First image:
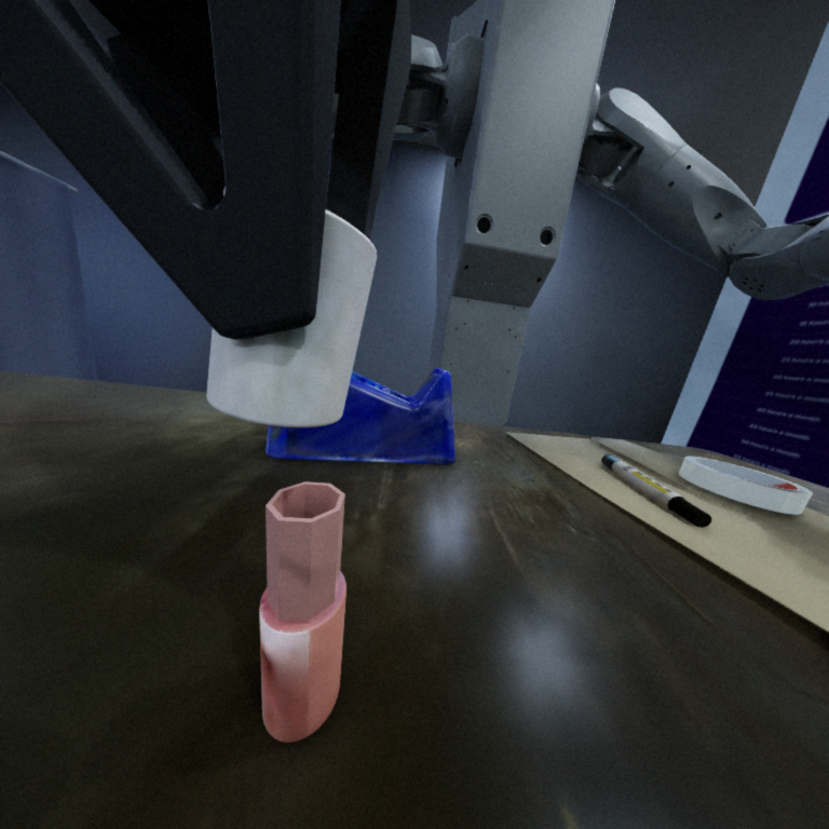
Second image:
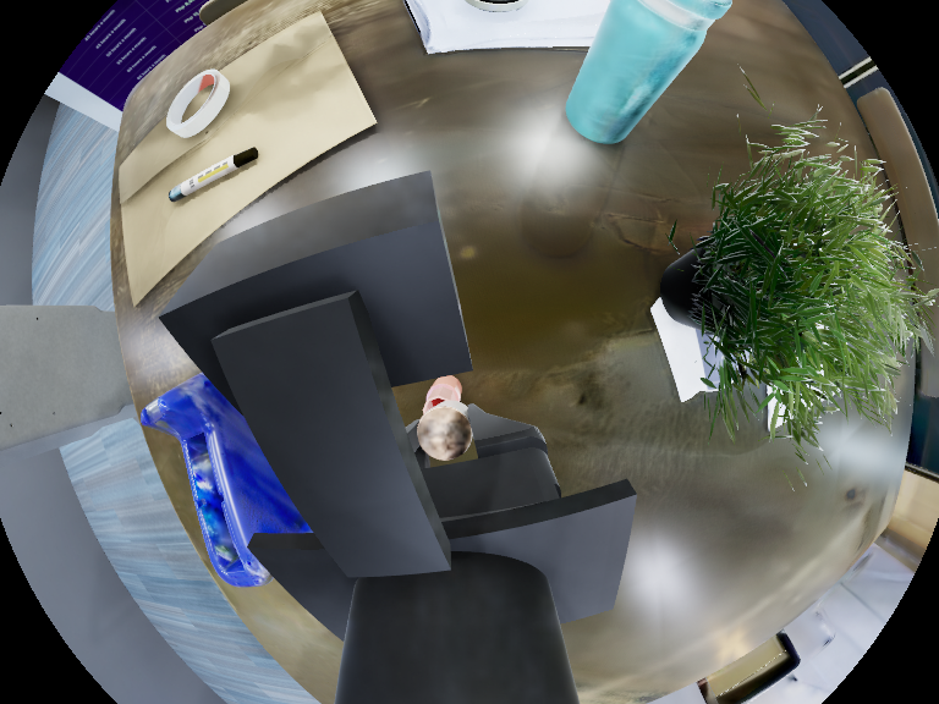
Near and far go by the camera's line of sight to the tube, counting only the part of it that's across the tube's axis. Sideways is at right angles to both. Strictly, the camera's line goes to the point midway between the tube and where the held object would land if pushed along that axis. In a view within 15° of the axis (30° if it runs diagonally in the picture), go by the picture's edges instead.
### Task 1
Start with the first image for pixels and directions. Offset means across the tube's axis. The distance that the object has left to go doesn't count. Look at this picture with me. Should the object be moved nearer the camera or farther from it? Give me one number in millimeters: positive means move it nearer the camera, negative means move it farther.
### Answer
-8 mm
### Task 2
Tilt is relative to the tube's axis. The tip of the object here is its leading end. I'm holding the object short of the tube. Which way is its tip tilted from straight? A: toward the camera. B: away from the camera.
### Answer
B
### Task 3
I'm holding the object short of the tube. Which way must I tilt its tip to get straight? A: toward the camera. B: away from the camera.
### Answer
A
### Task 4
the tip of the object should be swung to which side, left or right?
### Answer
right
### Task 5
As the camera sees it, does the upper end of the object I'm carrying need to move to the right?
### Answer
No
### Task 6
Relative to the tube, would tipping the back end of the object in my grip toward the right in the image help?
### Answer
No
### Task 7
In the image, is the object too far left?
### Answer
Yes
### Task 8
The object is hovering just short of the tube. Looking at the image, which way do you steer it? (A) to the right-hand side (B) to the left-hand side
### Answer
A
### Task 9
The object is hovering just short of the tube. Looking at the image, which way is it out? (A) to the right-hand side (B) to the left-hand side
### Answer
B
